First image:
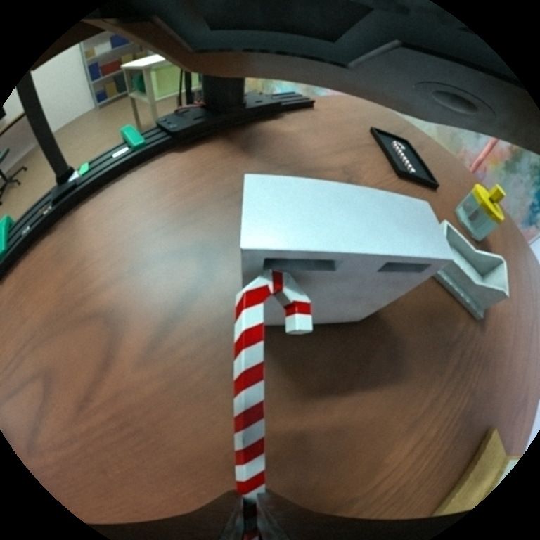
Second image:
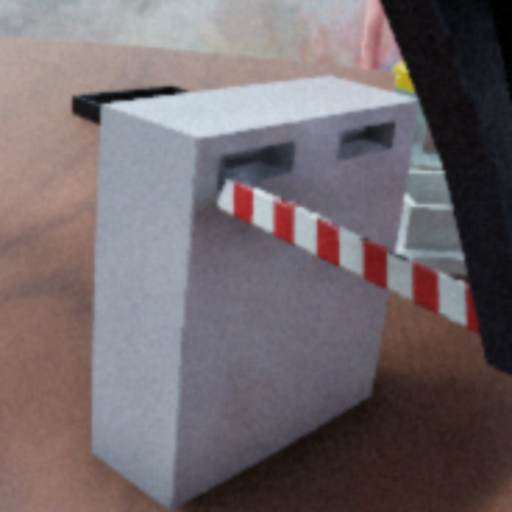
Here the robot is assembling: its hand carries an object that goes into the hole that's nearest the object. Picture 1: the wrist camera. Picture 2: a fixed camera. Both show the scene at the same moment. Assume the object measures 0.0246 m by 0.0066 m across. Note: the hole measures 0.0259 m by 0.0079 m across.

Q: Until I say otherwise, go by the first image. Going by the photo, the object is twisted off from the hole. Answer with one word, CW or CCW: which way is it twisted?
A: CW
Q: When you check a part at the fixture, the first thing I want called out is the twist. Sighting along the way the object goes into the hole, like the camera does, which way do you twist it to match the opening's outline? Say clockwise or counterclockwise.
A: counterclockwise
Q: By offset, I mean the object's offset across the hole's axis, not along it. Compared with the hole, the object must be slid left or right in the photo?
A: Right
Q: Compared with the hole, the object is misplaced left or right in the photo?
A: Left
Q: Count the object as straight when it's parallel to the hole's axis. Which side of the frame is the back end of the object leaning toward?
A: Left
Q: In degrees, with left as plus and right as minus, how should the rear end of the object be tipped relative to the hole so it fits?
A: -1.8°
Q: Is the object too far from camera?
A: Yes
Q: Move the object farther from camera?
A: No
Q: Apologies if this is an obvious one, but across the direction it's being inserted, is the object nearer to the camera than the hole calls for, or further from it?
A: further
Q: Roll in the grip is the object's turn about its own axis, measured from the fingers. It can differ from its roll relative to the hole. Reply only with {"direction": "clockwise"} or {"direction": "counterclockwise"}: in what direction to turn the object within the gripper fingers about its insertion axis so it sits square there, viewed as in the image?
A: {"direction": "counterclockwise"}
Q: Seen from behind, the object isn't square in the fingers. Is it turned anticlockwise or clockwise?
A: clockwise
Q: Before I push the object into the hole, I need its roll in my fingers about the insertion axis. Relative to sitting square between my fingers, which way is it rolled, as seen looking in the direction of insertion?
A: Clockwise
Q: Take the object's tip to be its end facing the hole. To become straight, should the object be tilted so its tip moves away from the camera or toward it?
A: It should be tilted so its tip moves away from the camera.
